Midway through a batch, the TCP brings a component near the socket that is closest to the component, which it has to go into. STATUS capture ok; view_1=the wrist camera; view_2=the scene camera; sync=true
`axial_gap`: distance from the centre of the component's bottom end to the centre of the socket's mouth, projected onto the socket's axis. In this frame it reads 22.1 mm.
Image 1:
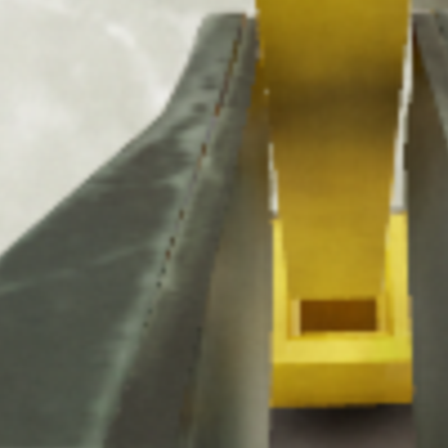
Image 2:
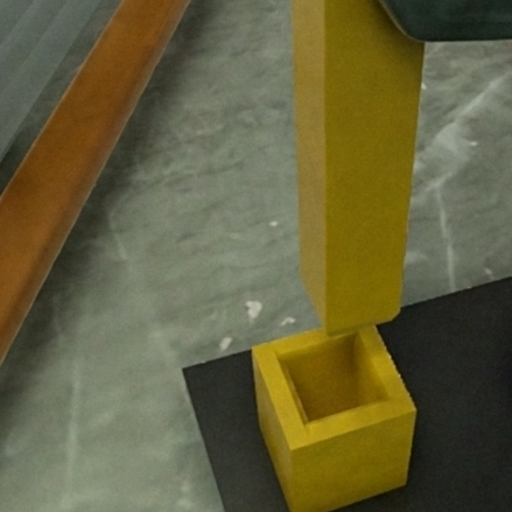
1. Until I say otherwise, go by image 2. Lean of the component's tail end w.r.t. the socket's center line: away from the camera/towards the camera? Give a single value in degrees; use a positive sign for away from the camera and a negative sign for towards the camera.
0
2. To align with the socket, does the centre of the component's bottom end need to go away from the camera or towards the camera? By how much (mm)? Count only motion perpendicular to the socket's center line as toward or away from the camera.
Towards, 0.4 mm
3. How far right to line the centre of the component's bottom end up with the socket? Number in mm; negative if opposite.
-3.0
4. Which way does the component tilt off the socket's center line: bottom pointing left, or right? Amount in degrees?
0°
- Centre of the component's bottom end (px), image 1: (333, 260)
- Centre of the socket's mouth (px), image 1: (338, 287)
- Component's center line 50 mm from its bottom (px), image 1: (332, 118)
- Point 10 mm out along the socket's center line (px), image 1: (338, 268)
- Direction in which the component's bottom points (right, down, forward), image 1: [0.03, 0.35, 0.94]
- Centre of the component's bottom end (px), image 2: (349, 305)
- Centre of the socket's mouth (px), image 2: (332, 377)
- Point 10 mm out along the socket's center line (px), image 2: (332, 347)
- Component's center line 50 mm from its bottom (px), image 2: (356, 74)
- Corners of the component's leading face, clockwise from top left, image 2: (303, 289), (369, 271), (395, 321), (327, 341)
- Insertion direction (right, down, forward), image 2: [-0.06, 0.66, 0.74]
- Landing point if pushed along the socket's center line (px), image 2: (347, 375)
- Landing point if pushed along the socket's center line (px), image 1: (335, 304)
